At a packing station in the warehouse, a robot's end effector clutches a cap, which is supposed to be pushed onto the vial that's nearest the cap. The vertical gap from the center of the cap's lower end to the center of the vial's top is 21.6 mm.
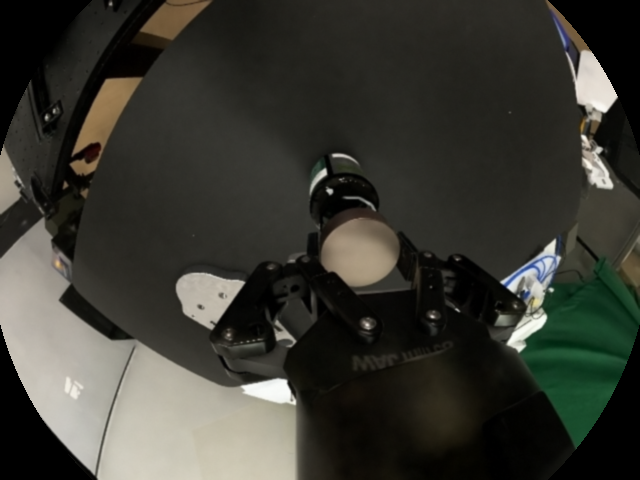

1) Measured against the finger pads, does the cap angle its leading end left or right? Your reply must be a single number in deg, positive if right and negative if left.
0
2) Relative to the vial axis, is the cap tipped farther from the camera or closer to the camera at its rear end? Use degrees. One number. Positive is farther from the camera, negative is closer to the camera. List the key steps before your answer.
Leading end at (356, 242)
10 mm back along its center line: (359, 249)
If it were straight, that would be at (359, 250)
The difference has a component of 0.9 px closer to the camera
At about 1.13 px/mm, that's 0.9 / 1.13 = 0.8 mm
Its rear end leans asin(0.8 / 10) = 5° that way, so its leading end points farther from the camera
Answer: -5
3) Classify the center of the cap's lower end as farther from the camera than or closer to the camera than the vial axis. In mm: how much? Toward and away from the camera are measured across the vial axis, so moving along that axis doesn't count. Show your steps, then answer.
Leading end at (356, 242), vial at (349, 223)
Gap along the axis ≈ 21.6 mm
Pushed straight on, it lands at (352, 226)
Its miss has a component of 3.6 px farther from the camera
Scale that way ≈ 1.06 px/mm
Offset = 3.6 / 1.06 = 3.4 mm
Answer: Farther, 3.4 mm
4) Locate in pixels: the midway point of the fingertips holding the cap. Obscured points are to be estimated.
(354, 241)
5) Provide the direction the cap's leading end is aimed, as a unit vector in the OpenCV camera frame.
[-0.03, -0.50, 0.86]
